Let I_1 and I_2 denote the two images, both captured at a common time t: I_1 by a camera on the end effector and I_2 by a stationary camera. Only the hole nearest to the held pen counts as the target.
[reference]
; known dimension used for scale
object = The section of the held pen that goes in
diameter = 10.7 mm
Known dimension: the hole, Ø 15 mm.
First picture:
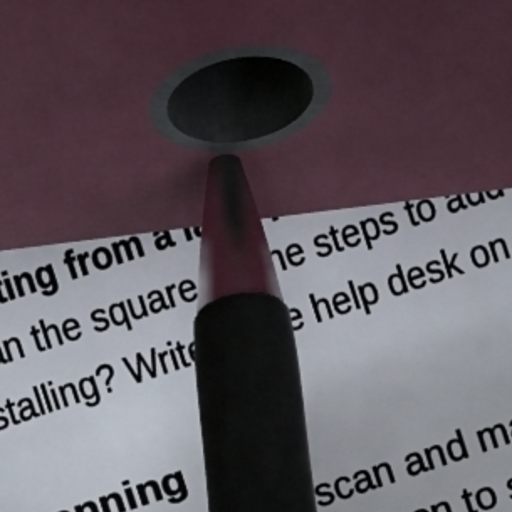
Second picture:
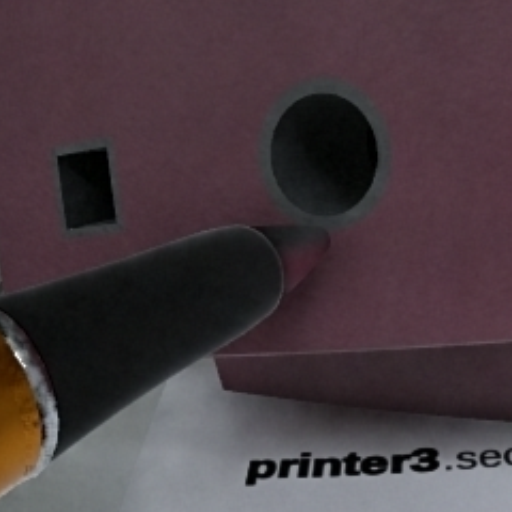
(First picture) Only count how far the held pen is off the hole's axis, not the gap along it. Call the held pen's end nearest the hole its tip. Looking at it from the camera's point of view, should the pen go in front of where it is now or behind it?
front
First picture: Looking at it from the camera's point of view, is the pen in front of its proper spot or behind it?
behind
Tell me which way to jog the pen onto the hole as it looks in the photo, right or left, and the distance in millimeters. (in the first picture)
Right, 2.2 millimeters
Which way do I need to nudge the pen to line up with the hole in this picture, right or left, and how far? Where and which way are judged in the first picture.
Right, 2.2 mm
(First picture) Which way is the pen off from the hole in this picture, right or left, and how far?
Left, 2.2 mm
